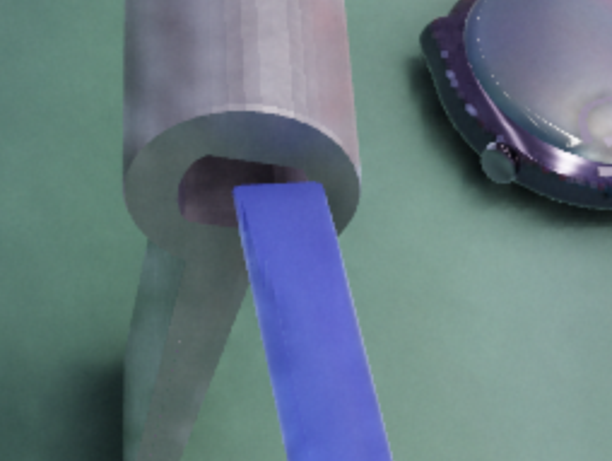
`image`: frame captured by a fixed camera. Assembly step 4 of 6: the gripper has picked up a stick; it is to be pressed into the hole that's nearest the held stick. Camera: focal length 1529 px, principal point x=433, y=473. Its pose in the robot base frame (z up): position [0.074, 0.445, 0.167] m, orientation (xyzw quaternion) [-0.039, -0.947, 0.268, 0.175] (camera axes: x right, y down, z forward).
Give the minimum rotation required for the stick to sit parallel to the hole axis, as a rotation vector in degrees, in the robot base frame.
[-2, 0, -7]

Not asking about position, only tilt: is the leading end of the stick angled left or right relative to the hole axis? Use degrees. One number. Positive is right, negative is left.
-7

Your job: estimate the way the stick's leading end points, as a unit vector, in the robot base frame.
[0.04, -1.00, -0.04]

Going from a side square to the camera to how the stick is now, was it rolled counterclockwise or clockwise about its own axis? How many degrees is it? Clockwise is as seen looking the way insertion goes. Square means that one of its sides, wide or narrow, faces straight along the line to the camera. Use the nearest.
14 degrees clockwise

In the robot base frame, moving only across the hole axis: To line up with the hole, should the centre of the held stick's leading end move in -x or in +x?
+x

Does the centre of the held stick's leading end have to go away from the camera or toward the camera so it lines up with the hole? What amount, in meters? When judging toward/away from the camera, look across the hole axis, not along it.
0.0044 m away

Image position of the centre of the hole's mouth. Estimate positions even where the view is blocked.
x=243, y=195

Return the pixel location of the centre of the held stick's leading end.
x=276, y=185

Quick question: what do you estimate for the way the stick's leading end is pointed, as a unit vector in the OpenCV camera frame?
[-0.22, -0.83, 0.51]

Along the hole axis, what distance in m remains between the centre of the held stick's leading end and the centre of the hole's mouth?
0.0029 m

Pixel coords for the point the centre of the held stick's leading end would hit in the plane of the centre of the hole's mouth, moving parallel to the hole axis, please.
x=275, y=162
